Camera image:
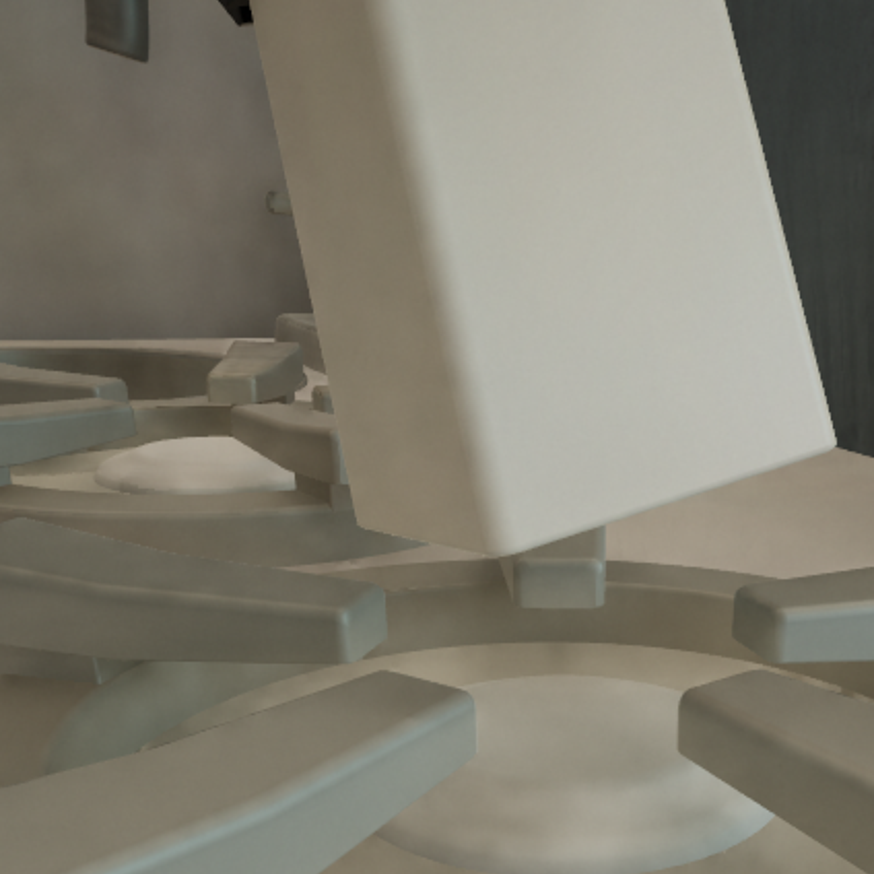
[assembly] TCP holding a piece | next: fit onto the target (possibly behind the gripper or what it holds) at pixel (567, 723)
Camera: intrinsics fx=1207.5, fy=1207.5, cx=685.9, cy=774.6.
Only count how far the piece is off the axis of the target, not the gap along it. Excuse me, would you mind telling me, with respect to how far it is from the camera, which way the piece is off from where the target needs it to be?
Too near the camera
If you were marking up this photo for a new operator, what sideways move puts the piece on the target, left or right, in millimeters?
Left, 2 mm
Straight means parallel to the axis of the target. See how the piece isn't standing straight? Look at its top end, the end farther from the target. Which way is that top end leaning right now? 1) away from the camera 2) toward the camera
1
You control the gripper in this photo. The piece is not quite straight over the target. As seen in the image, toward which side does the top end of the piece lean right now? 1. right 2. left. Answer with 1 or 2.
2
